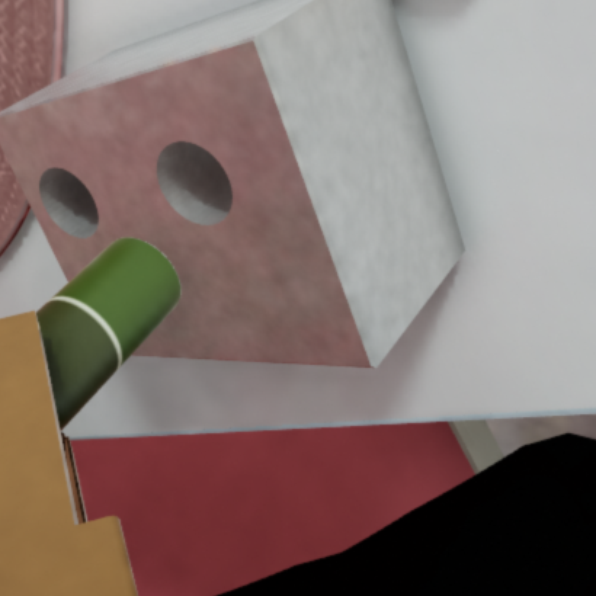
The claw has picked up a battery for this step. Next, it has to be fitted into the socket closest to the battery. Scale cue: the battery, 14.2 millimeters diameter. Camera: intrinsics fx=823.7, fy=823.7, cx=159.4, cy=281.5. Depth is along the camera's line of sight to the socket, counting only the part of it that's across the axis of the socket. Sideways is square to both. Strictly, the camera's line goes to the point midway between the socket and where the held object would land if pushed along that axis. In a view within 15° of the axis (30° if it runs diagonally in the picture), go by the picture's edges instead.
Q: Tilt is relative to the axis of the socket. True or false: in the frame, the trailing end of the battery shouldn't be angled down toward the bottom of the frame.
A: True
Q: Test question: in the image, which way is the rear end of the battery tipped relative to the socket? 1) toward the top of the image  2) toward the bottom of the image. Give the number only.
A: 2
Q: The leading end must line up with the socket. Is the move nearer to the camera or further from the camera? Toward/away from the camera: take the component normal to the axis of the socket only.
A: Further
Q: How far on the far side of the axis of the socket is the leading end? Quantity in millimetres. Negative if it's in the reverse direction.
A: -2.1
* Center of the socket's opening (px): (193, 184)
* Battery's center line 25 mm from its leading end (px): (50, 367)
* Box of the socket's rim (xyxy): [156, 141, 232, 225]
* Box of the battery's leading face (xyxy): [116, 233, 185, 301]
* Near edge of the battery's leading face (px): (171, 252)
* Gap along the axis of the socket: 20.8 mm
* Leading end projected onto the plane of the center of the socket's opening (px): (222, 207)
